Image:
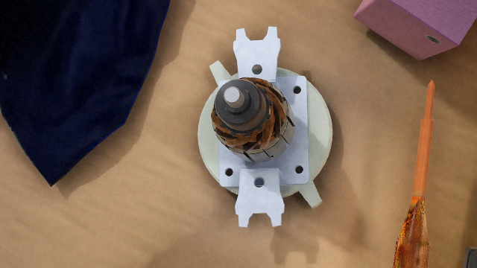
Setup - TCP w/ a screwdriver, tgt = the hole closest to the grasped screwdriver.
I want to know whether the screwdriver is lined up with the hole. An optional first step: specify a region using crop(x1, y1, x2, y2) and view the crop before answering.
crop(297, 10, 477, 190)
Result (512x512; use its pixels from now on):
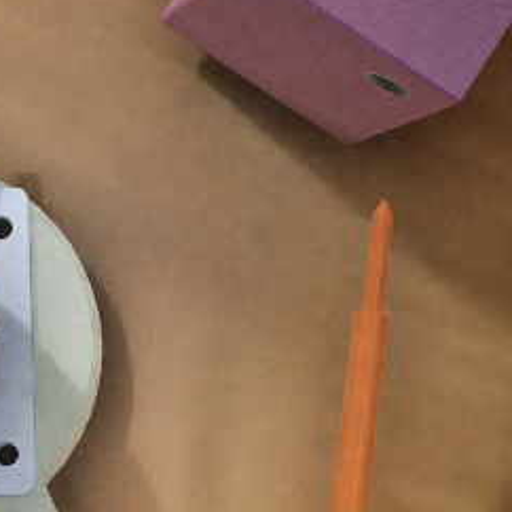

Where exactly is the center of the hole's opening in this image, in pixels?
(387, 85)

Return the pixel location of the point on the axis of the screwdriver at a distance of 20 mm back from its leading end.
(367, 352)

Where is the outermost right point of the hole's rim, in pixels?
(406, 96)

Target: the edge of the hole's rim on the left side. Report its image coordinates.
(369, 74)

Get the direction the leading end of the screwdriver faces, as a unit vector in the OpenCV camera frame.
[0.13, -0.99, 0.06]

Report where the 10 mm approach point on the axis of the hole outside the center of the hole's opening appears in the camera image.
(346, 149)

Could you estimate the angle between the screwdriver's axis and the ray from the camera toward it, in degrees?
82

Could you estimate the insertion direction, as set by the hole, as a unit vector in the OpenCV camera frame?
[0.54, -0.84, 0.05]

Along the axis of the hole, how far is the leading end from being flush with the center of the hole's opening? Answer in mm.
13 mm

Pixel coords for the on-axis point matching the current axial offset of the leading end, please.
(336, 165)

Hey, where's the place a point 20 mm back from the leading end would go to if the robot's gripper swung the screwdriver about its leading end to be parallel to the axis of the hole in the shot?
(303, 328)

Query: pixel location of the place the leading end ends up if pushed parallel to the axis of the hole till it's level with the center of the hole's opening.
(436, 120)

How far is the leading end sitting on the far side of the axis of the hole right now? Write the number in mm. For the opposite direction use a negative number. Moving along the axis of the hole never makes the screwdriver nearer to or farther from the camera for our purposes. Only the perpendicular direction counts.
3

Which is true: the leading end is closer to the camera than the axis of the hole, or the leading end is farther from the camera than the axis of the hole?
Farther

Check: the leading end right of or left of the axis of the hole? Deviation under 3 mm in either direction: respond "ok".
Right

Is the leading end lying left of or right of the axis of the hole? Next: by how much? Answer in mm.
8 mm right

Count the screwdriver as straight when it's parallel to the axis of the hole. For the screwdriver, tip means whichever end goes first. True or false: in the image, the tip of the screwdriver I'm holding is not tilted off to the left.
False
